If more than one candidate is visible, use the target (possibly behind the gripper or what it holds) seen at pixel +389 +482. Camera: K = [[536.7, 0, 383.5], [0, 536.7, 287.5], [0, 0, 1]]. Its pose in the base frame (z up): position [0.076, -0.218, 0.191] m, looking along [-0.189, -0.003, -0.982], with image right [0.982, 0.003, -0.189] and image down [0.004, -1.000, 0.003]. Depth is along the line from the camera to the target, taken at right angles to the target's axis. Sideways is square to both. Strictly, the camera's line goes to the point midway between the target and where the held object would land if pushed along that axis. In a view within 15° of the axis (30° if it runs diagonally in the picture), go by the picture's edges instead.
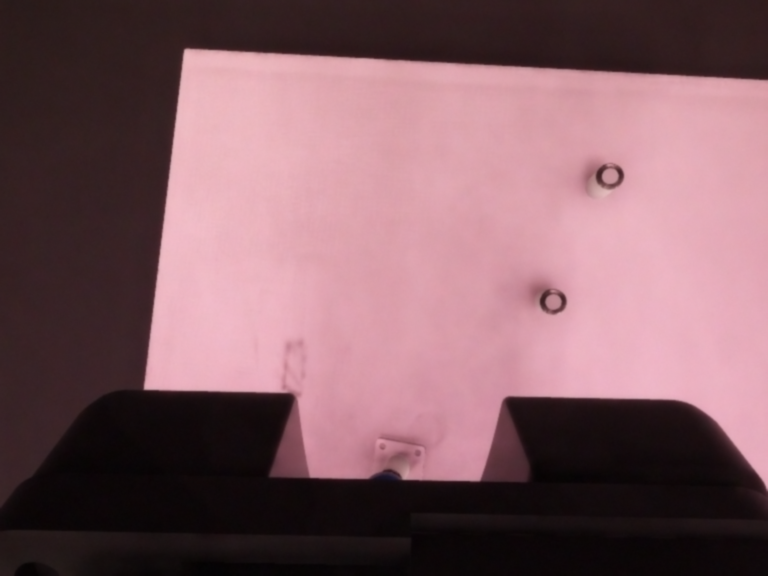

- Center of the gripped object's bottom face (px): (384, 495)
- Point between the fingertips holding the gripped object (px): (382, 498)
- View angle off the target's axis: 23 degrees
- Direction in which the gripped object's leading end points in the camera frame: [0.00, 0.06, 1.00]
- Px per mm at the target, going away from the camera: 3.0
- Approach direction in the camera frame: [0.19, 0.00, 0.98]
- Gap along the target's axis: 9.7 mm
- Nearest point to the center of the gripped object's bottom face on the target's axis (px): (384, 494)
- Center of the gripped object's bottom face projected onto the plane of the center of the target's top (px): (390, 483)
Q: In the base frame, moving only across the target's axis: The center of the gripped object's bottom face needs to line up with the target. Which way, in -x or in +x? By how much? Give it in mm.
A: -x, 0.2 mm
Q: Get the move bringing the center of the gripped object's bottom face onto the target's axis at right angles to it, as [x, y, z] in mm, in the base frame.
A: [-0.2, 0.3, 0.0]
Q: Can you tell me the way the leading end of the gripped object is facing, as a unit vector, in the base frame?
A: [-0.19, -0.06, -0.98]
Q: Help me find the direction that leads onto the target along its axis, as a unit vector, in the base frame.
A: [0.00, 0.00, -1.00]
